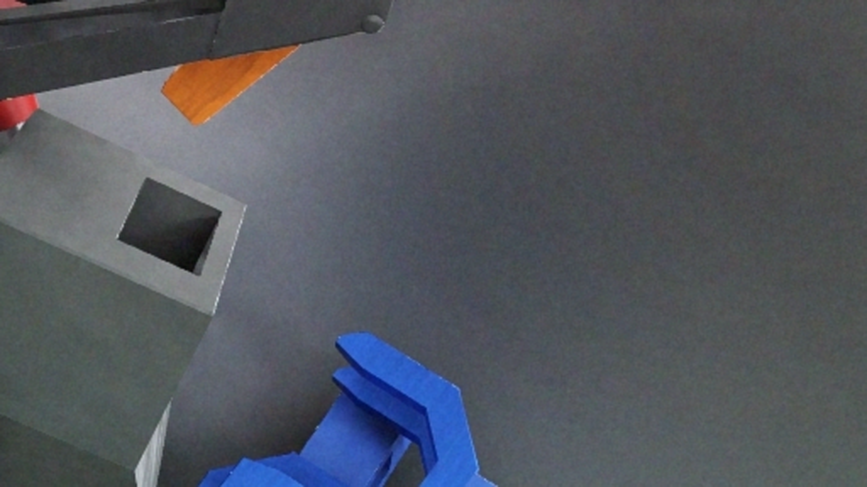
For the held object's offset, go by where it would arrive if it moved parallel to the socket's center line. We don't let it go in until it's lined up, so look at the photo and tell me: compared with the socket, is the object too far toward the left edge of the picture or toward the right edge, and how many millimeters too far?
Toward the left edge, 8.1 mm
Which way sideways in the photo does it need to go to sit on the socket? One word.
right
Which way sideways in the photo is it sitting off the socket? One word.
left
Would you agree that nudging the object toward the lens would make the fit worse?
No
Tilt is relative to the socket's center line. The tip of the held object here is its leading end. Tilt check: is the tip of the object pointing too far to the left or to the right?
left
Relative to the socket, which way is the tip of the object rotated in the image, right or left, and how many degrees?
Left, 21 degrees
